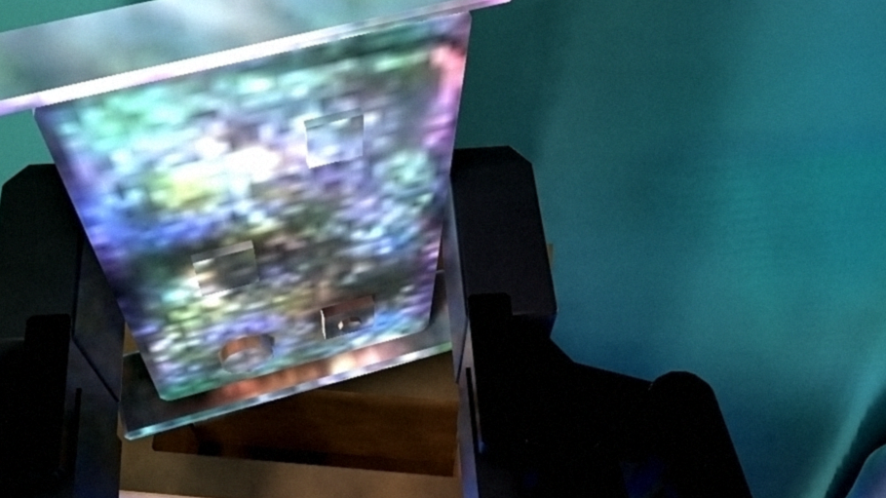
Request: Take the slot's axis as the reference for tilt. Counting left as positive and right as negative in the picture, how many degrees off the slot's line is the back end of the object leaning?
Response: -2°

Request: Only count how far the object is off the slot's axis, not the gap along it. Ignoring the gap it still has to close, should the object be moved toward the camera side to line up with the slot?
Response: Yes

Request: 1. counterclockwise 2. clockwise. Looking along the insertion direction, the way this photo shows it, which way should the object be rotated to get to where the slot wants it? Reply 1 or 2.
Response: 2

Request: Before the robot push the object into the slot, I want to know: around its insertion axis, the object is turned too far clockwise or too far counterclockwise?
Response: Too far counterclockwise

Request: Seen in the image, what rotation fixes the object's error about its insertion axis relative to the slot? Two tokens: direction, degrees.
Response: clockwise 23

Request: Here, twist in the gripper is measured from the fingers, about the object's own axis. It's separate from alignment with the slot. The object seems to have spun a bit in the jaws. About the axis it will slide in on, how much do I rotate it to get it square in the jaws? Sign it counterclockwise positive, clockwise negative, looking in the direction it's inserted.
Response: -14°

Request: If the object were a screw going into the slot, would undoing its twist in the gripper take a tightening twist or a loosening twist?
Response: It would take a tightening twist of 14 degrees.
